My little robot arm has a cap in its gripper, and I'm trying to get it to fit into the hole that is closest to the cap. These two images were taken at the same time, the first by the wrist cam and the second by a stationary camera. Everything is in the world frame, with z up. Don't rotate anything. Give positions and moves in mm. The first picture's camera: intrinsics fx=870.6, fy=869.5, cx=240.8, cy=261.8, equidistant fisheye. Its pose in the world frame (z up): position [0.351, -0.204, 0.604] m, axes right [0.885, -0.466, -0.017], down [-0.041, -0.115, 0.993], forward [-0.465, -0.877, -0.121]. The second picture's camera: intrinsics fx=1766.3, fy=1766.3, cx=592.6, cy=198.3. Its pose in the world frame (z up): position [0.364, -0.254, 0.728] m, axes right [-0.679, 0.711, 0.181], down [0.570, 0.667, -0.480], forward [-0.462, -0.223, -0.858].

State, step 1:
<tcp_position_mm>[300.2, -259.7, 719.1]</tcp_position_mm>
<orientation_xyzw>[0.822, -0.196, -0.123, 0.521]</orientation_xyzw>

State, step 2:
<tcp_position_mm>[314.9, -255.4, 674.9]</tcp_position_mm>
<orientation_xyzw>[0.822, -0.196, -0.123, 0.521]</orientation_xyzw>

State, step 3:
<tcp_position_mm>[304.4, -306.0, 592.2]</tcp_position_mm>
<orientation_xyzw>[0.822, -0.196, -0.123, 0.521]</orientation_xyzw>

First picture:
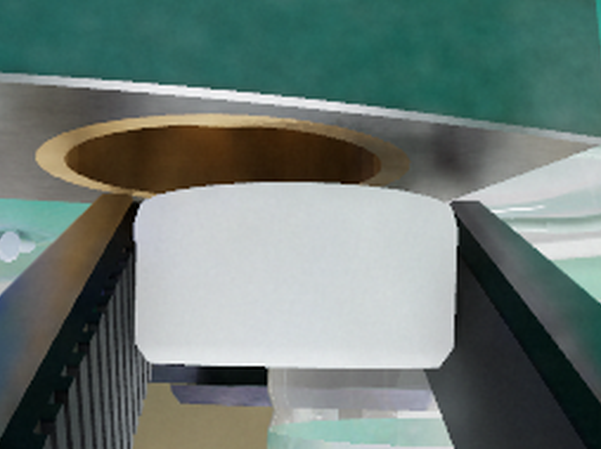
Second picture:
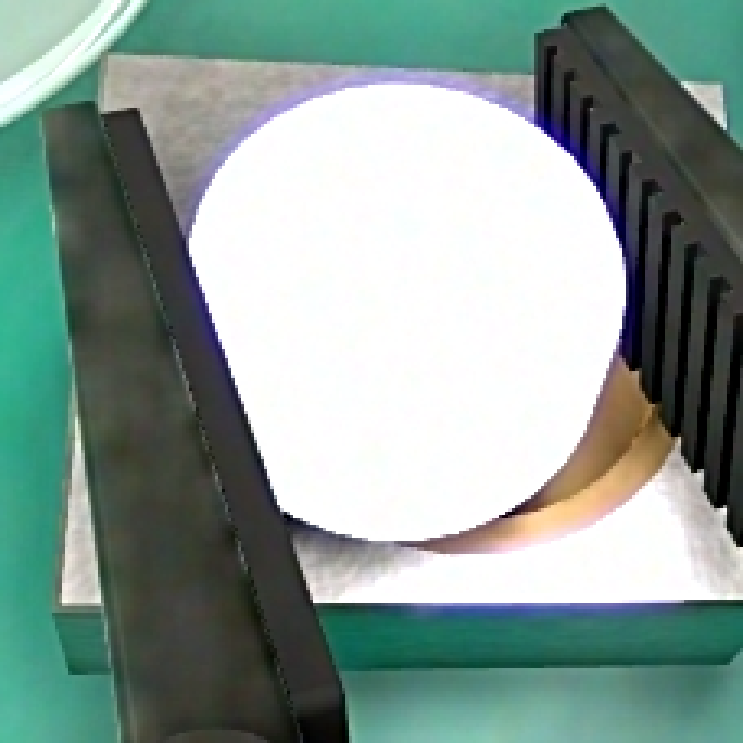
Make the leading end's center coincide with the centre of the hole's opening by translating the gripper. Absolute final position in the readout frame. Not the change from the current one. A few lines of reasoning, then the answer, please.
Now at [304.4, -306.0, 592.2]
Move by [-8.7, 1.5, -5.7]
x: 304.4 - 8.7 = 295.7
y: -306.0 + 1.5 = -304.5
z: 592.2 - 5.7 = 586.5
So: [295.7, -304.5, 586.5]

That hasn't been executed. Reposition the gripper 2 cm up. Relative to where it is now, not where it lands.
[0.0, 0.0, 20.0]

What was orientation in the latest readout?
[0.822, -0.196, -0.123, 0.521]

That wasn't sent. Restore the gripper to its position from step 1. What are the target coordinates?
[300.2, -259.7, 719.1]
